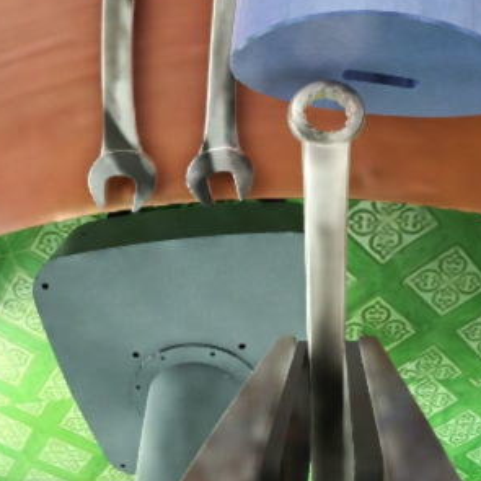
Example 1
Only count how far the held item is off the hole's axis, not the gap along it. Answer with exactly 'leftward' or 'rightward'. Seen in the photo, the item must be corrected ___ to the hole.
rightward
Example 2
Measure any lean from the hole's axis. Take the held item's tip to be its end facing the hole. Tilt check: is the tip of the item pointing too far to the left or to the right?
left
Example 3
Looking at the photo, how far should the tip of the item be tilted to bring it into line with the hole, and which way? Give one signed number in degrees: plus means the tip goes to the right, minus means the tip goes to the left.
4°
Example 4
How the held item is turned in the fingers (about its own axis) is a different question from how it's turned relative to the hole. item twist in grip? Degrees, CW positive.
+7°
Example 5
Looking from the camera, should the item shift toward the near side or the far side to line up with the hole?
Far side
